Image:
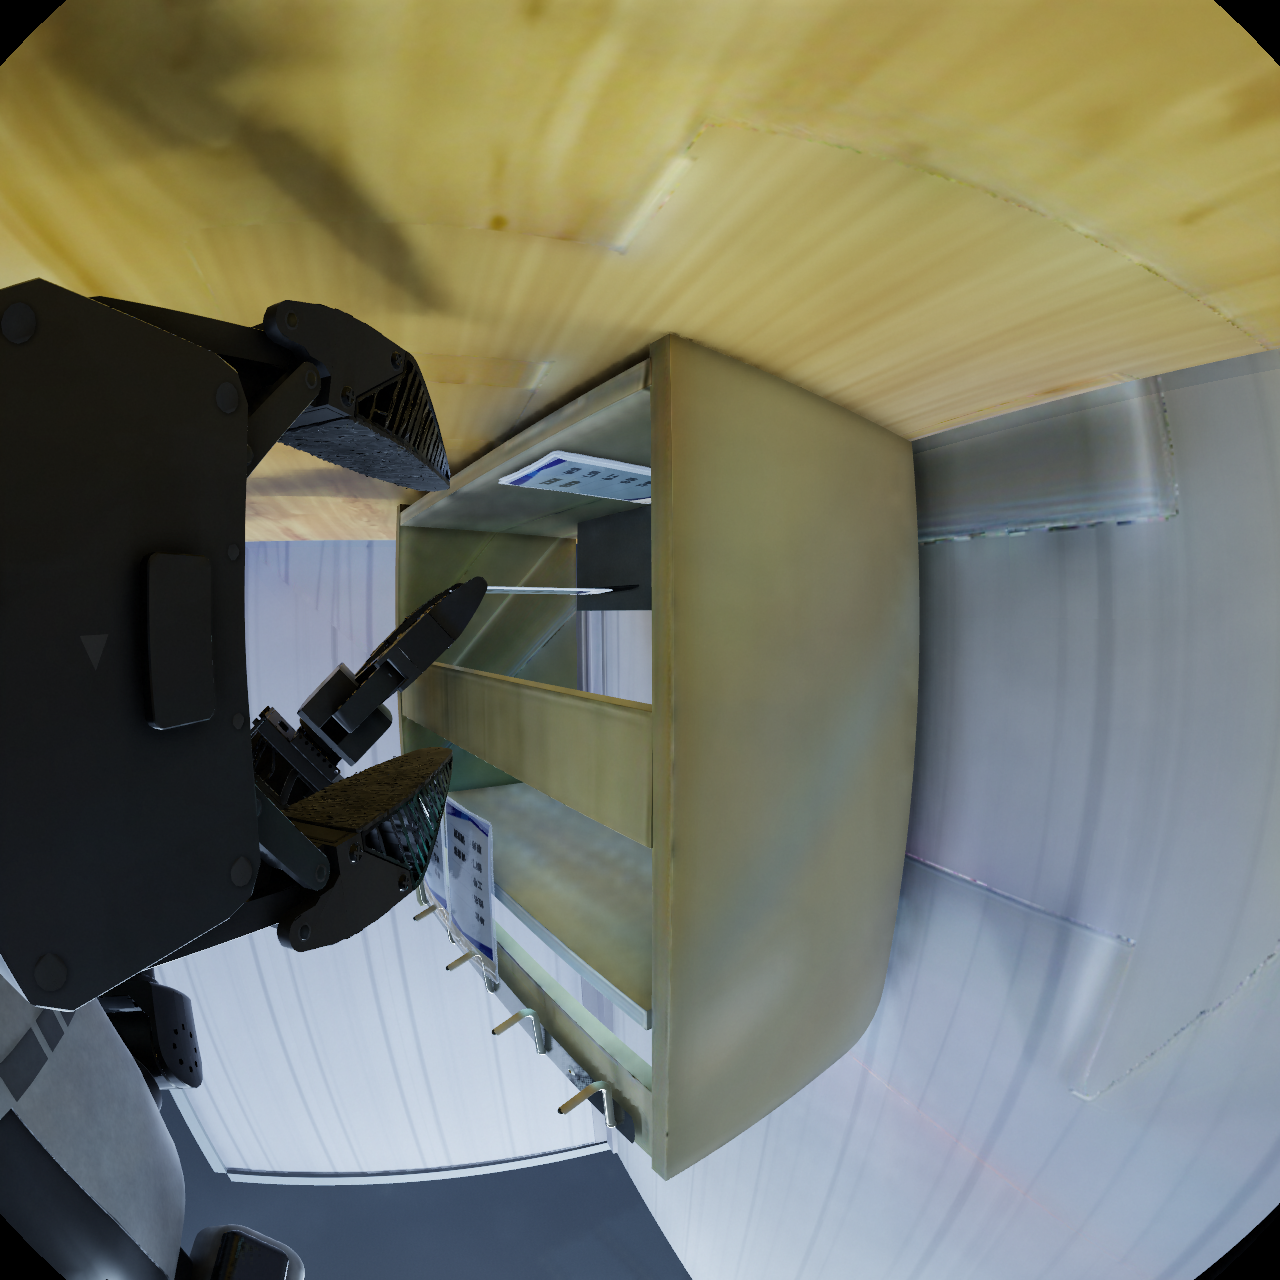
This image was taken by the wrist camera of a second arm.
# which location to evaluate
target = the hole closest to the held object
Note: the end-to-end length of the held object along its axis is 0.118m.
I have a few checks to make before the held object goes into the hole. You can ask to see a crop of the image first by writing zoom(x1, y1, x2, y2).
zoom(450, 460, 700, 710)
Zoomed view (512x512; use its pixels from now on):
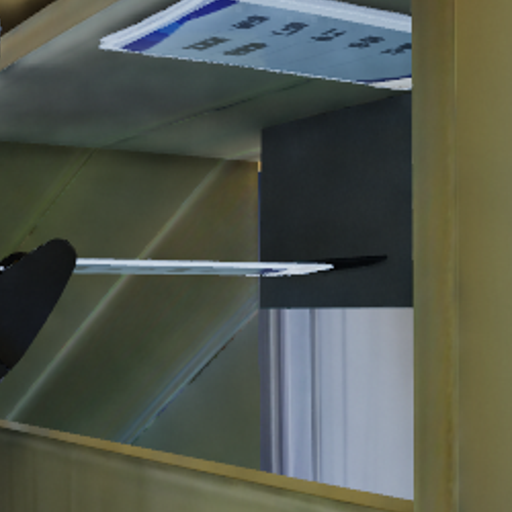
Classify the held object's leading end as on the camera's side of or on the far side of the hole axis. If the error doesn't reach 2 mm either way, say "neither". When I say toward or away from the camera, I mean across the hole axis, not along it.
Far side
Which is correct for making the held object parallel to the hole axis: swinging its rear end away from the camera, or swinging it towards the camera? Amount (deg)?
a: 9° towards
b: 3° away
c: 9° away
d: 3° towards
a
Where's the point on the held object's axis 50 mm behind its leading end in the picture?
x=181, y=268
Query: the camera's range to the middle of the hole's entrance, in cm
48.9 cm
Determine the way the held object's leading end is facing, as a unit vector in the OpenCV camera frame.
[0.89, -0.01, 0.46]
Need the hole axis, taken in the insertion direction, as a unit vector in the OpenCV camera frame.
[0.80, -0.02, 0.60]
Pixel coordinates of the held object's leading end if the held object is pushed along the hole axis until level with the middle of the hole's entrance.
x=309, y=271
